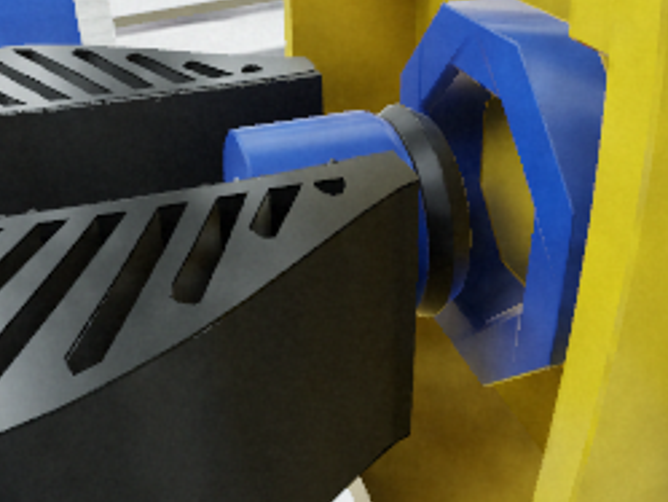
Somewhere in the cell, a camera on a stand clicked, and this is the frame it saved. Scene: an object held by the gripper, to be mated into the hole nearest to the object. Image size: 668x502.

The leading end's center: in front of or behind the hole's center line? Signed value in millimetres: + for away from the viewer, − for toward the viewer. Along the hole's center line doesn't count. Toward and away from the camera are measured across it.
4.6

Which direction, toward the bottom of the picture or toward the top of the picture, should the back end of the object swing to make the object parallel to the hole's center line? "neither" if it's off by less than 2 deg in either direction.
neither
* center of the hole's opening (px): (466, 200)
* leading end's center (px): (431, 206)
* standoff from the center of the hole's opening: 1.9 mm
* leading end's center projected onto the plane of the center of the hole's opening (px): (447, 203)
